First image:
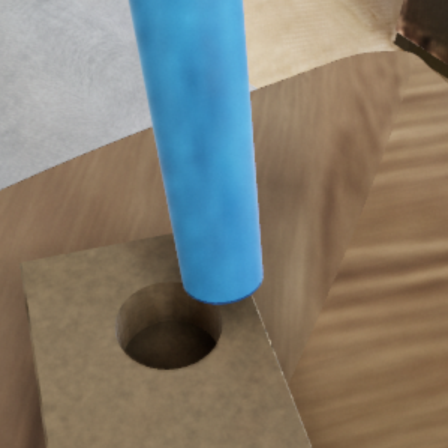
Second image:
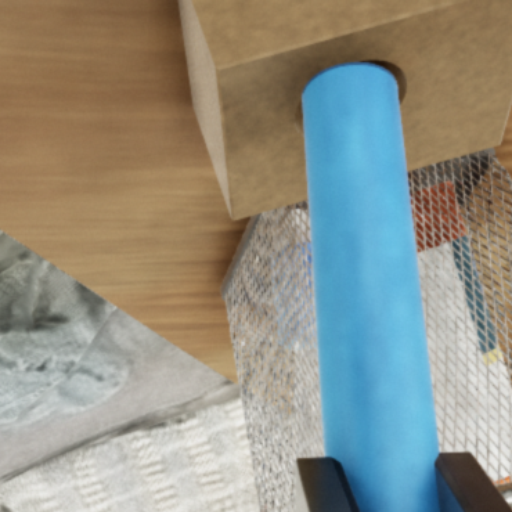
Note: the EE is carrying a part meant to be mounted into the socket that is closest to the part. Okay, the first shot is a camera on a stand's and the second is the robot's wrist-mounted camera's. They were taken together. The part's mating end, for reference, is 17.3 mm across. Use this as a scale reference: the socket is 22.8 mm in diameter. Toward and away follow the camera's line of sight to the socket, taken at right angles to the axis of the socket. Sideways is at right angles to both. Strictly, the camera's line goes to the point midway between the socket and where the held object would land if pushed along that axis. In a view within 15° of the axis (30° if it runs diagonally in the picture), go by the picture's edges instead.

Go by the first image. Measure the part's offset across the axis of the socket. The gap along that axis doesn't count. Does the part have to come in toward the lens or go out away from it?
in
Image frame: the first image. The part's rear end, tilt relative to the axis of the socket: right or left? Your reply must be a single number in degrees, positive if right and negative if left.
-6
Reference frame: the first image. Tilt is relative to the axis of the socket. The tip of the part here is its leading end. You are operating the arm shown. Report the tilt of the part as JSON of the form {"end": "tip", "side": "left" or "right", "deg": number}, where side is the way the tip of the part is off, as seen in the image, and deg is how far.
{"end": "tip", "side": "right", "deg": 6}
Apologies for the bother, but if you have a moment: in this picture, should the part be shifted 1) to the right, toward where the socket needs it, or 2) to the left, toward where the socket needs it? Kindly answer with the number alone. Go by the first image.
2
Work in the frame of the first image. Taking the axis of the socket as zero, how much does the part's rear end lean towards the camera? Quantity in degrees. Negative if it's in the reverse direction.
-13
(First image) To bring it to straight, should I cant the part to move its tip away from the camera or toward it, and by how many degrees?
Tip away from the camera, 13°
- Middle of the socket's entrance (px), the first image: x=169, y=323
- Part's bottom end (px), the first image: x=222, y=278
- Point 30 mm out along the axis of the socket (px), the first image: x=161, y=227
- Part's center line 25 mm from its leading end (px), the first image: x=209, y=174
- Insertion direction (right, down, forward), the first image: [-0.06, 0.62, 0.79]
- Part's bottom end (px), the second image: x=349, y=93
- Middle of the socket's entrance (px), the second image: x=350, y=104
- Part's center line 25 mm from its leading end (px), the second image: x=360, y=215
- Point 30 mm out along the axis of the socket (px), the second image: x=402, y=229
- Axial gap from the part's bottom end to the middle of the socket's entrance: 7 mm
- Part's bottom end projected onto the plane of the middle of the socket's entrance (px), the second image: x=336, y=62
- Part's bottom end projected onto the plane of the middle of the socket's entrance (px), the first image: x=222, y=299
